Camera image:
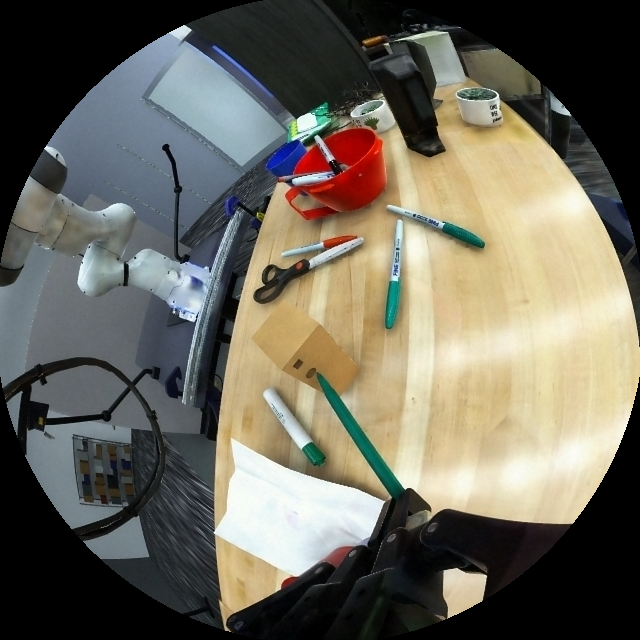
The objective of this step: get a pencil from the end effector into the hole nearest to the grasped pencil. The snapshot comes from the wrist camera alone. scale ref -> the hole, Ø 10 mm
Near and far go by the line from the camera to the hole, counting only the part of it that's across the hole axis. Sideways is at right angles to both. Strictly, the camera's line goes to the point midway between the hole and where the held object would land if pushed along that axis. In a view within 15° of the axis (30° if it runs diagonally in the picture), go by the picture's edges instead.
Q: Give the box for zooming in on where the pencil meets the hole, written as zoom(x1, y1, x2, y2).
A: zoom(280, 330, 380, 430)
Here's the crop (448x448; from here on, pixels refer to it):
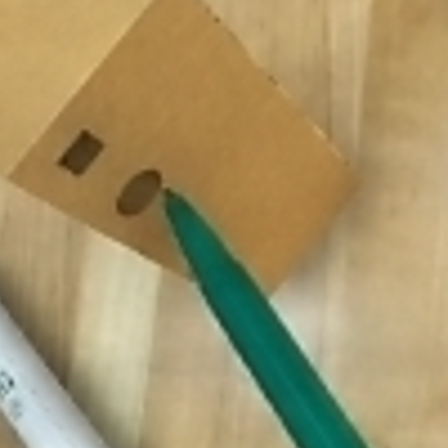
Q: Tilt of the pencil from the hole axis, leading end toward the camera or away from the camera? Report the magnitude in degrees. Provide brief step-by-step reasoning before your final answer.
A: If it were straight, the pencil would be seen about 58° from end-on
It's seen about 52° from end-on
Its back end leans 58 - 52 = 6° toward the camera, so its leading end points away from the camera
Answer: away, 6 deg
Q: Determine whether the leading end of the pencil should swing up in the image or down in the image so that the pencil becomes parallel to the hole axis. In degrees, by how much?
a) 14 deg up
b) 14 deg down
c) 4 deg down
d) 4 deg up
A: b
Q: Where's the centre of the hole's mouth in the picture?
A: [139, 193]
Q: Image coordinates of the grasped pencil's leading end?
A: [164, 188]
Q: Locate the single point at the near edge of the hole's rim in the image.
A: [127, 182]
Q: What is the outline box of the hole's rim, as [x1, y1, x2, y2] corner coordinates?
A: [116, 169, 161, 216]
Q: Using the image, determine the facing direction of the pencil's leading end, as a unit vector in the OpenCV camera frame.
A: [-0.43, -0.51, 0.74]
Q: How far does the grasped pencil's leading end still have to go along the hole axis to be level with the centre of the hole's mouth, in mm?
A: 2.8 mm
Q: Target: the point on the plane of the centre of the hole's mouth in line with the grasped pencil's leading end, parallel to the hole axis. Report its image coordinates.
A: [154, 179]
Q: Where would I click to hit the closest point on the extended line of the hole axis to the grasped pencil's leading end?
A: [149, 202]
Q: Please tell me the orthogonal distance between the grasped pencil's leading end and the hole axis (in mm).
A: 3.5 mm
